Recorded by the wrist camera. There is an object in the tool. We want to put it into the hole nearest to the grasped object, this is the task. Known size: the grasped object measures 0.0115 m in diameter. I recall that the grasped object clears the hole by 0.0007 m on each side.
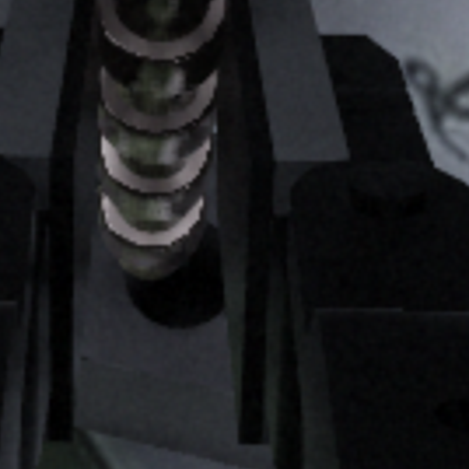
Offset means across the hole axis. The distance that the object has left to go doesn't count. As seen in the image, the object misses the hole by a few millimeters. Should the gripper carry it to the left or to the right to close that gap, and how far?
To the right, 3 mm
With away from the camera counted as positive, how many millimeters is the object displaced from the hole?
3 mm
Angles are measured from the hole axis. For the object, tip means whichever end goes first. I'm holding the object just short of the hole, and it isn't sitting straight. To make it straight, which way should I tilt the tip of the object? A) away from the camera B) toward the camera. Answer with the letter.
B
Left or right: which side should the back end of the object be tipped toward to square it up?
Left
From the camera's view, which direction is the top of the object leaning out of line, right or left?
Right
